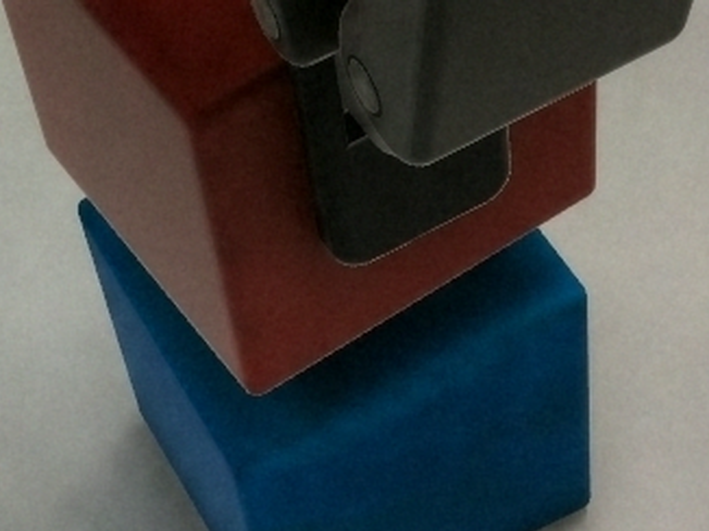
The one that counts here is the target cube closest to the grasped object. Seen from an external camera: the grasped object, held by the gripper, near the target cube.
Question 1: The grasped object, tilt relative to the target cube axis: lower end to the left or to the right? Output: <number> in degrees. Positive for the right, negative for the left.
-1
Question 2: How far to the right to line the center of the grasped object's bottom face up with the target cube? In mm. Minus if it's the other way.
-0.6
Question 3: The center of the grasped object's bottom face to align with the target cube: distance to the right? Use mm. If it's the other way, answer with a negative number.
-0.6
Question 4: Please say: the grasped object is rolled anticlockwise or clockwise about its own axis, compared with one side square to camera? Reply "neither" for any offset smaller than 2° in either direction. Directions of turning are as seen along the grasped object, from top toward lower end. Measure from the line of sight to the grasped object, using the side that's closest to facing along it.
anticlockwise
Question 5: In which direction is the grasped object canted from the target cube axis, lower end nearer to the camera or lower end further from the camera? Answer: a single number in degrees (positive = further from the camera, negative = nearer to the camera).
1
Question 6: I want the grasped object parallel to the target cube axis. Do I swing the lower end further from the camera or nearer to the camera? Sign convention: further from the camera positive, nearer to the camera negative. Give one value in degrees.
-1
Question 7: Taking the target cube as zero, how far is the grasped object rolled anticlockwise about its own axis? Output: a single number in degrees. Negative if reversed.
7
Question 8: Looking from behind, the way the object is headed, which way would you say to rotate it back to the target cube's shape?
Clockwise.
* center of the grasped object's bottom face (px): (313, 171)
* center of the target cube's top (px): (321, 242)
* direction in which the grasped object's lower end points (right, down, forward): [0.15, 0.51, 0.84]
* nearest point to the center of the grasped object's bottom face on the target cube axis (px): (309, 173)
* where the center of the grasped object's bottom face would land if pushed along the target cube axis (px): (325, 241)
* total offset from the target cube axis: 0.6 mm
